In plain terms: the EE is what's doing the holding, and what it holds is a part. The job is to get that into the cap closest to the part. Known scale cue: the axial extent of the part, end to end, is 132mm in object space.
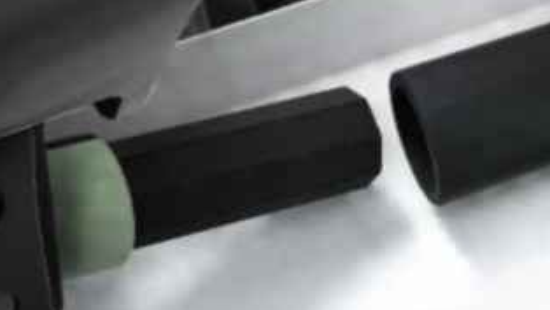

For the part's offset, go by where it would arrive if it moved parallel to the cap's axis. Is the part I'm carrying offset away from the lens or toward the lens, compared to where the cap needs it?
It's offset away from the lens.

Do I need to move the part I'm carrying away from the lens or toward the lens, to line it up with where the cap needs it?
I need to move it toward the lens.

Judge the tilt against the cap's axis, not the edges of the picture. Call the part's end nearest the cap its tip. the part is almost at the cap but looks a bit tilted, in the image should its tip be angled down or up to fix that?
its tip should be angled up.

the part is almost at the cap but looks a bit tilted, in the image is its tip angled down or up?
its tip is angled down.

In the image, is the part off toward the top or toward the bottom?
Top

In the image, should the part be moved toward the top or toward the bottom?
Bottom

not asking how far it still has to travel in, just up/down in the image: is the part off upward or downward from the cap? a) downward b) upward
b

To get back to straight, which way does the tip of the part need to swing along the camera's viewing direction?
Toward the camera
